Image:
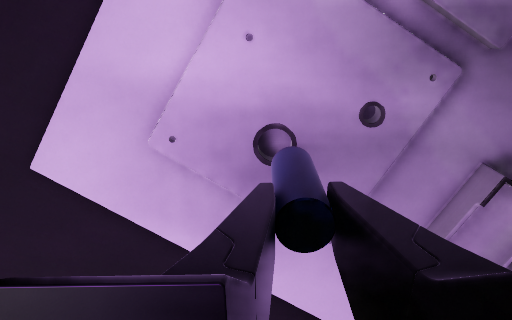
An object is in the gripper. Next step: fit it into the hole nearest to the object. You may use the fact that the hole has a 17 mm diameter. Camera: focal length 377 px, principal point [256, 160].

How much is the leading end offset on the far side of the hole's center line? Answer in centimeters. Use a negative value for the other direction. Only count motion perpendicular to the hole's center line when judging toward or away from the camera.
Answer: -0.34

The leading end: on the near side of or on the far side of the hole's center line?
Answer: near side

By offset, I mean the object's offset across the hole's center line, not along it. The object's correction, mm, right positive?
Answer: -5.6 mm

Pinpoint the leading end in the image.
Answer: [291, 166]

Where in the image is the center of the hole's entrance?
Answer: [274, 145]

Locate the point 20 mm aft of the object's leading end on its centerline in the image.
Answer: [296, 185]

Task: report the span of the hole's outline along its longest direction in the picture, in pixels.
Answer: 35

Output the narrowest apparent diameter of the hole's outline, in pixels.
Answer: 33

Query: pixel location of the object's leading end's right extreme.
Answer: [312, 162]

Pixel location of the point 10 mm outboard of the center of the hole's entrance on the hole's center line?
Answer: [275, 151]

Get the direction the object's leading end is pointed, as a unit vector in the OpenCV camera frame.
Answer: [0.02, -0.30, 0.95]

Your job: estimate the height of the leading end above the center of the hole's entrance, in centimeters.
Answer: 4.32

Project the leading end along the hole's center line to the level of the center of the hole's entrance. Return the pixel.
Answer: [284, 137]

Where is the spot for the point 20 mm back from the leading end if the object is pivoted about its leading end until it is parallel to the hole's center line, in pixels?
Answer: [296, 186]

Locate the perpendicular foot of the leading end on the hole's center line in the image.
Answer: [279, 176]

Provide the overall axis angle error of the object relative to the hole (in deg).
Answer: 1.0
